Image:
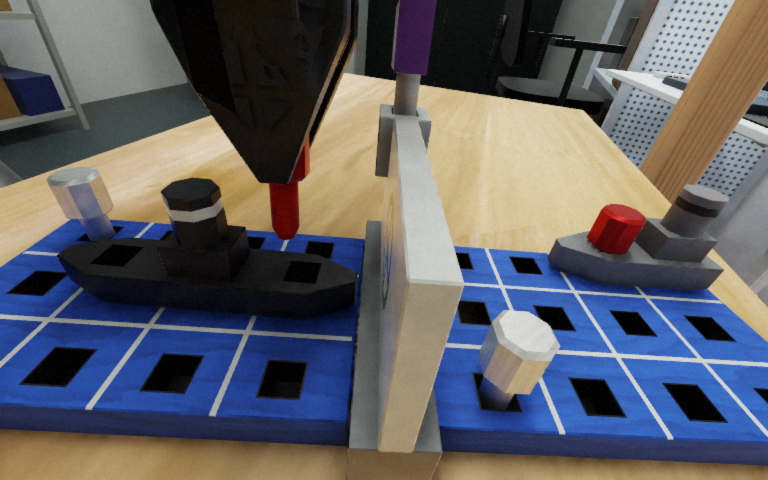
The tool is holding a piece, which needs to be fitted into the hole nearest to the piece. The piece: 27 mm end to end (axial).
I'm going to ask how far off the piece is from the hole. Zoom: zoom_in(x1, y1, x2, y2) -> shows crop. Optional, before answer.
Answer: zoom_in(210, 170, 350, 310)
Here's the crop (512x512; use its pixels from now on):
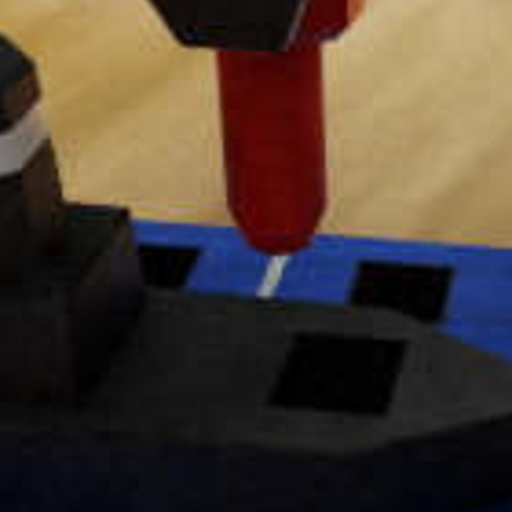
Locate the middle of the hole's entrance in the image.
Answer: [339, 372]
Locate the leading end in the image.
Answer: [279, 244]
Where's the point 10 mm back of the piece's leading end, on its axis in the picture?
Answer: [272, 103]
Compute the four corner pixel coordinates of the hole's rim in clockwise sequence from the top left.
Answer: [296, 330], [409, 341], [386, 417], [264, 406]
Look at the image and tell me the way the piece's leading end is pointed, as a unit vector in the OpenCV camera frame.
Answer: [-0.08, 0.89, 0.45]
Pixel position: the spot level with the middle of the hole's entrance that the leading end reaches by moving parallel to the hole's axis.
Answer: [286, 309]
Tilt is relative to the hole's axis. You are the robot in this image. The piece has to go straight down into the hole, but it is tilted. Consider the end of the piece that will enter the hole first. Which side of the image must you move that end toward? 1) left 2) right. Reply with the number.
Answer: 2
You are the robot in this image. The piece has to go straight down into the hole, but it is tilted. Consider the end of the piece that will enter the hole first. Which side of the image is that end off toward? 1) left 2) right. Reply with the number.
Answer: 1
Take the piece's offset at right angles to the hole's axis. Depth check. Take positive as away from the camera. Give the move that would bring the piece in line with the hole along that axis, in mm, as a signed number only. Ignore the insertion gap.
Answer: -7.2
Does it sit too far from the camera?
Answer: Yes.
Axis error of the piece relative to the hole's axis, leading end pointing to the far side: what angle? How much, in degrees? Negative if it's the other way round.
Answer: -8
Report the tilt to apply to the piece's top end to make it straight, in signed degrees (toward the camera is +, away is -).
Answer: +8°
